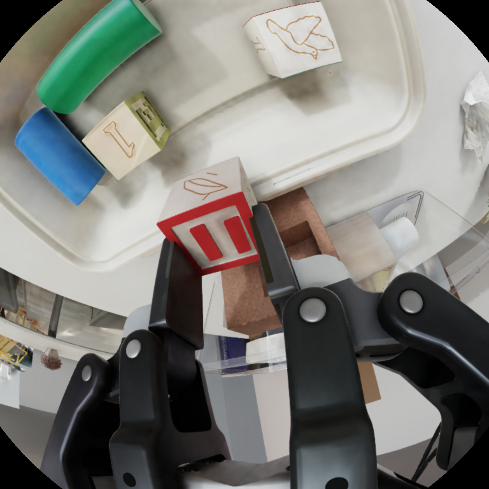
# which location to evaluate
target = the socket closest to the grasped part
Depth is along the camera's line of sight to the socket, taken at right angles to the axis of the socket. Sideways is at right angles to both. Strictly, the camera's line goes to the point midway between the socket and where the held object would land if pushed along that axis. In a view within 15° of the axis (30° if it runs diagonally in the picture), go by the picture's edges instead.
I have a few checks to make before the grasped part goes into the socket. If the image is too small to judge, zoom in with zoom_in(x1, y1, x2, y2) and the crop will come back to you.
zoom_in(130, 140, 370, 380)
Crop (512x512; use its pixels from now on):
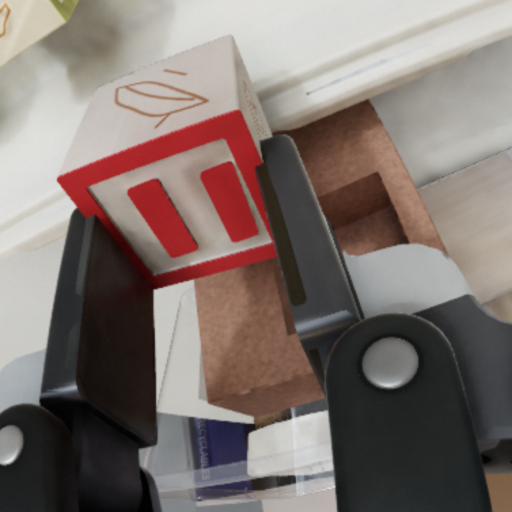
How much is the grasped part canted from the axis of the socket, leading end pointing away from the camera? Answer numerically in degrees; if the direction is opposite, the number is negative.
-6
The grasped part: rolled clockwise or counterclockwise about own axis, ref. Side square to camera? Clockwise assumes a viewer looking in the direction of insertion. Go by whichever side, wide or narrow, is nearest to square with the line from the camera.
Clockwise
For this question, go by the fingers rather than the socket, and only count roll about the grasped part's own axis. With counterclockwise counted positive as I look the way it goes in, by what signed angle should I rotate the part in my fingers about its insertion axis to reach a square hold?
5°
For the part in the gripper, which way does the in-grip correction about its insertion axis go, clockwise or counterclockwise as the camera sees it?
counterclockwise
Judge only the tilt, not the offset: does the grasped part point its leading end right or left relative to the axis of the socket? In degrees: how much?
13° left
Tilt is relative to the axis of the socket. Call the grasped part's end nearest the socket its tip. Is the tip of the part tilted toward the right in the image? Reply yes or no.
no
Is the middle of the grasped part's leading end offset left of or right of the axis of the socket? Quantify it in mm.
15 mm left
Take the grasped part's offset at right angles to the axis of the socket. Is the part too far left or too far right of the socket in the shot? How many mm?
Left, 15 mm
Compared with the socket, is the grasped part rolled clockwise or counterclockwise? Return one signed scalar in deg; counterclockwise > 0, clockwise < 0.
-1
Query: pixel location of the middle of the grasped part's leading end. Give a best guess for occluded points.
(217, 216)
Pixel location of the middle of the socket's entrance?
(336, 249)
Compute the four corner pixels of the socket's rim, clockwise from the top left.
(262, 222), (377, 170), (426, 282), (287, 336)
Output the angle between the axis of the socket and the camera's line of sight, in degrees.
32
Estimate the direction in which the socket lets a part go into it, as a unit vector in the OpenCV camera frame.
[0.47, 0.48, 0.74]
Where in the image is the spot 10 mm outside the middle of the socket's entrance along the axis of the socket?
(323, 230)
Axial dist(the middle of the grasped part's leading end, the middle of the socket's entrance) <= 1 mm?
No
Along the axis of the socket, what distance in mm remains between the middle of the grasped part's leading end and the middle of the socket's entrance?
31 mm
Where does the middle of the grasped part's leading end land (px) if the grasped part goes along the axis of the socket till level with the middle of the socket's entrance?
(280, 277)
